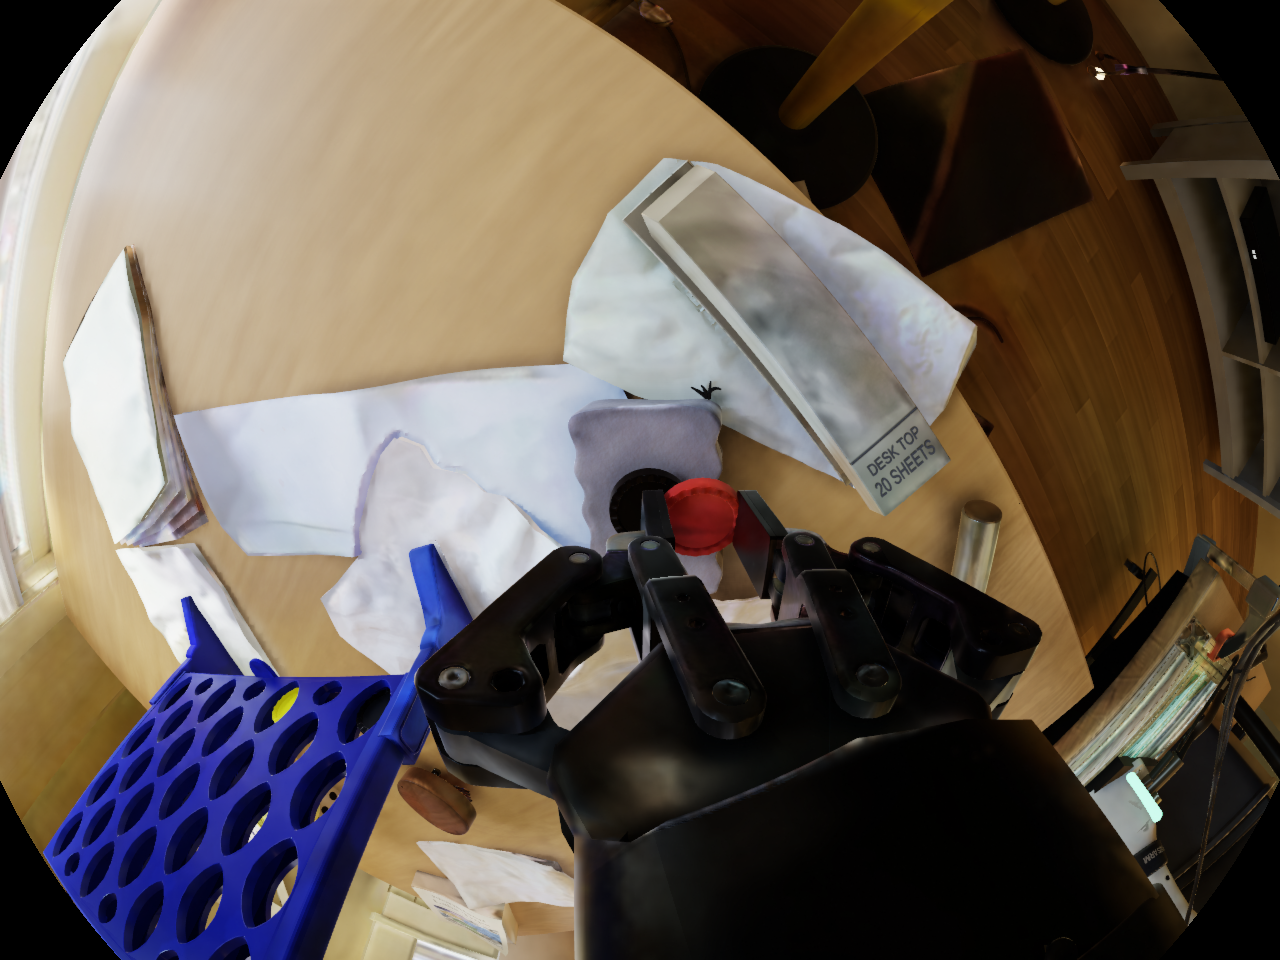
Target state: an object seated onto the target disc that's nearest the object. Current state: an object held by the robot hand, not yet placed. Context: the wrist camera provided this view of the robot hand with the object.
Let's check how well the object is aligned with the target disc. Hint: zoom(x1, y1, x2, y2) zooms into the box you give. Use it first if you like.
zoom(550, 370, 810, 630)
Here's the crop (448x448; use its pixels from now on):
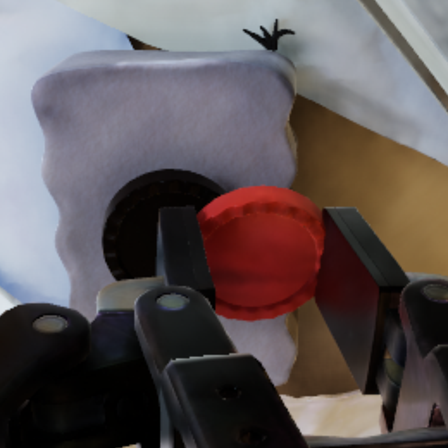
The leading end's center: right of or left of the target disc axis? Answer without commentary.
Right
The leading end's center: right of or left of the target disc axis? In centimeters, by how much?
Right, 1.76 cm
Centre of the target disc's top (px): (174,247)
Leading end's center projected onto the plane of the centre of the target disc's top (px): (255,235)
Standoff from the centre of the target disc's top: 0.52 cm
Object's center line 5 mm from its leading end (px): (260,261)
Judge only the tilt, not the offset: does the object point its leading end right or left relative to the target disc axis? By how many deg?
Left, 5.4°
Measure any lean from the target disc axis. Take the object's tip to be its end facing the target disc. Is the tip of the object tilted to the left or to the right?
The tip is tilted to the left.
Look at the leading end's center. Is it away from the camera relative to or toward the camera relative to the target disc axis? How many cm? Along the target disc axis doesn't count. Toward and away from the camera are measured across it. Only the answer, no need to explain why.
Toward, 0.20 cm
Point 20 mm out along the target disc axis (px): (171,294)
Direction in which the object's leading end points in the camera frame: [-0.06, -0.55, 0.83]
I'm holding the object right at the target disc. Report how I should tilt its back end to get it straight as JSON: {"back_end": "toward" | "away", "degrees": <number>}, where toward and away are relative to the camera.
{"back_end": "toward", "degrees": 10.5}
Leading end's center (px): (257,246)
